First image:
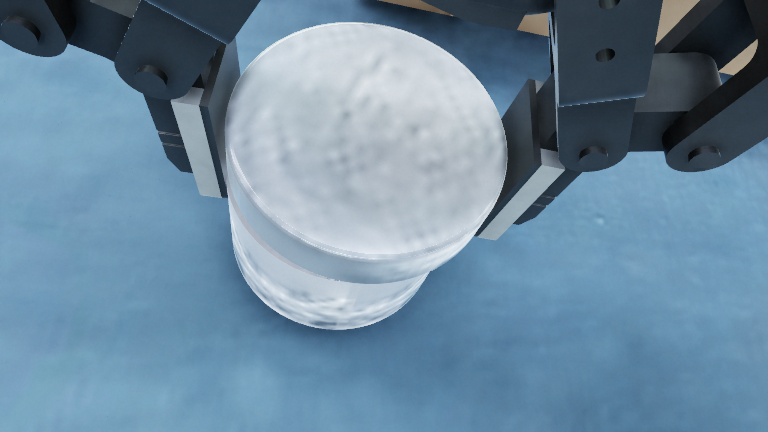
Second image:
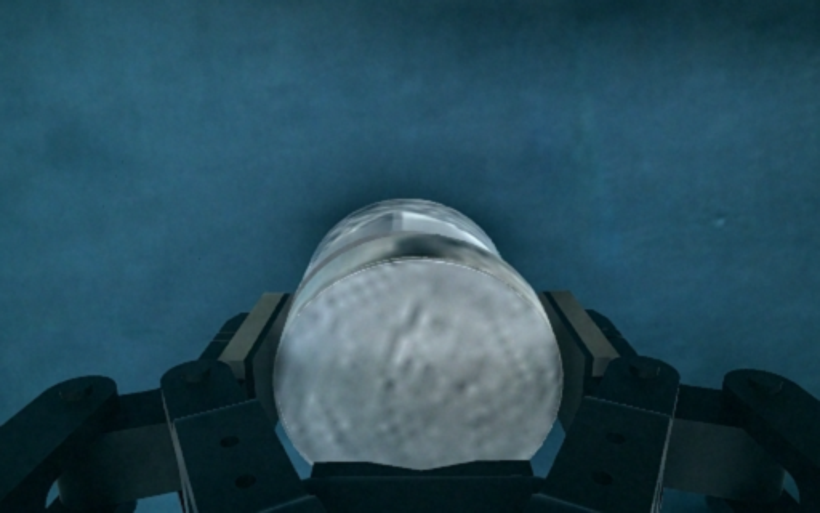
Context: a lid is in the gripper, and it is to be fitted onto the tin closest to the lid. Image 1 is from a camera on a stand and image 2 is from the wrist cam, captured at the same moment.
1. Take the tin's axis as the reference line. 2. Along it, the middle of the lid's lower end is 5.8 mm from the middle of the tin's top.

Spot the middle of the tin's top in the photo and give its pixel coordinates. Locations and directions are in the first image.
[351, 169]
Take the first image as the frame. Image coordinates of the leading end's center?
[364, 157]
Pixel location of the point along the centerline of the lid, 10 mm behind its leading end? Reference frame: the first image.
[371, 133]
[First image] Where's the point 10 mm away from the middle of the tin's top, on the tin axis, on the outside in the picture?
[357, 144]
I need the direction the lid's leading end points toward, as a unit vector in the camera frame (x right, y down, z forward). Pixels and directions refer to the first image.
[-0.18, 0.43, 0.88]
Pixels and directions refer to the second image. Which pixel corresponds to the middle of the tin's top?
[406, 350]
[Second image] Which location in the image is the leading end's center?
[417, 362]
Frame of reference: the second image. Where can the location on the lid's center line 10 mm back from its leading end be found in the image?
[417, 386]
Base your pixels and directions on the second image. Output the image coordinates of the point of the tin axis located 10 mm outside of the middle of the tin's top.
[407, 370]
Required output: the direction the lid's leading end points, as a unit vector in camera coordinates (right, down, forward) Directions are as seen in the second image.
[0.00, -0.35, 0.94]
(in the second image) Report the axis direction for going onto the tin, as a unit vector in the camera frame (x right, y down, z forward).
[-0.01, -0.30, 0.96]
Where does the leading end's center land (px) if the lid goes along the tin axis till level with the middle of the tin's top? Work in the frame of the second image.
[416, 350]
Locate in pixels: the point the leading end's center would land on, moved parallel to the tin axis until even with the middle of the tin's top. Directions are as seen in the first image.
[360, 171]
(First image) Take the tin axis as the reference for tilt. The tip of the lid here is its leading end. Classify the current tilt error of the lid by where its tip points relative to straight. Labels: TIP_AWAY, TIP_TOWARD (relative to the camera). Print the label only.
TIP_AWAY
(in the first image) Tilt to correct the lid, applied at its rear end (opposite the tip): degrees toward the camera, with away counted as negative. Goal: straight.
-3.3°
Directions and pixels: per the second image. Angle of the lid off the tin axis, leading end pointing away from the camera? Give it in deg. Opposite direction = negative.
-3.3
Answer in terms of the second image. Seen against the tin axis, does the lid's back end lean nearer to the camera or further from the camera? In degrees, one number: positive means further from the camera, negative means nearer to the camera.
3.3
